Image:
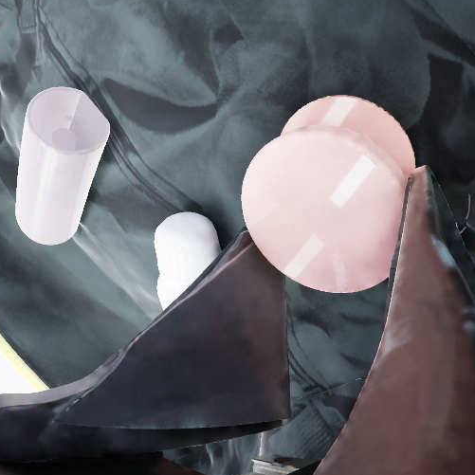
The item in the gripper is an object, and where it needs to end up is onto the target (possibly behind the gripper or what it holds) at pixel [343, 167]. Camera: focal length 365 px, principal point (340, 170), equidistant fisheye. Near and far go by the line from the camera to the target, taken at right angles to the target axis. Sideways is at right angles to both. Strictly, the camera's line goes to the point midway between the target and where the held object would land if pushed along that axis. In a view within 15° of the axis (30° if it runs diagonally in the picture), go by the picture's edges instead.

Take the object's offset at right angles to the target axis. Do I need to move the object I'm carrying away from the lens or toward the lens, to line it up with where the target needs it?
I need to move it toward the lens.

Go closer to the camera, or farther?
Closer.

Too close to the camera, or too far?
Too far.

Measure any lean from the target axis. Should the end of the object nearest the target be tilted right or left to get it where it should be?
left

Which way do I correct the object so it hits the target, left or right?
left
